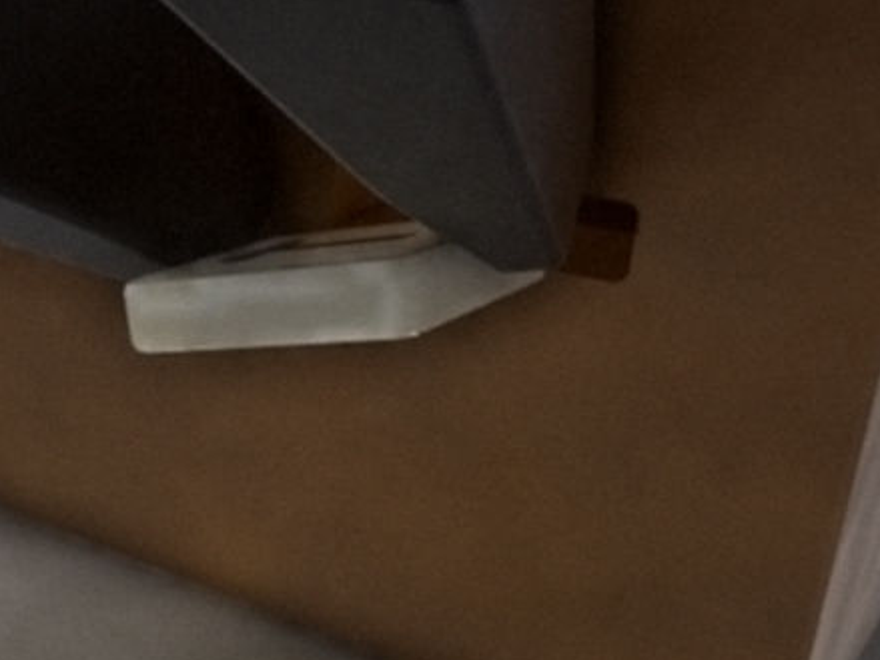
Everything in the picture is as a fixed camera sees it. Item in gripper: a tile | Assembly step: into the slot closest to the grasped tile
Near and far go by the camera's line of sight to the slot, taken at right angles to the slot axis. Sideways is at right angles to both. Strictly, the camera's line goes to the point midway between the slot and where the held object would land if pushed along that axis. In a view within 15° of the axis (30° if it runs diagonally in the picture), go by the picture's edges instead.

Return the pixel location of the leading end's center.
[403, 255]
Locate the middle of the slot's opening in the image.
[473, 215]
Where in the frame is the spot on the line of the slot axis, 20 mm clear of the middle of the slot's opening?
[324, 292]
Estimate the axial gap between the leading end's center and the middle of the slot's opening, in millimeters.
1
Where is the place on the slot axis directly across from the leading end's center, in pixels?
[465, 219]
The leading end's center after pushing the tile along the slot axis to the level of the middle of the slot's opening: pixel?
[411, 251]
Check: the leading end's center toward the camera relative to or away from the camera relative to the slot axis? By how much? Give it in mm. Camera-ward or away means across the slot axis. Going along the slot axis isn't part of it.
5 mm away
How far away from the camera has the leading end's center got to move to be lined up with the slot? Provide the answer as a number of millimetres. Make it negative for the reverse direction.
-5
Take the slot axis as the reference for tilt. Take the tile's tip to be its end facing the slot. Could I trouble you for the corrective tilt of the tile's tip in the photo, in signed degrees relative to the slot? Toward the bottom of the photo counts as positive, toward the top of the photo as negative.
-4°
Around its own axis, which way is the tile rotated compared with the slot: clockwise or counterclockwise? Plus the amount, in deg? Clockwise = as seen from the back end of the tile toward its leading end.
17° counterclockwise
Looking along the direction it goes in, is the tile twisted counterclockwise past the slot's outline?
Yes.
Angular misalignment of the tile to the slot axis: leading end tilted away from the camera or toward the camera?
Away
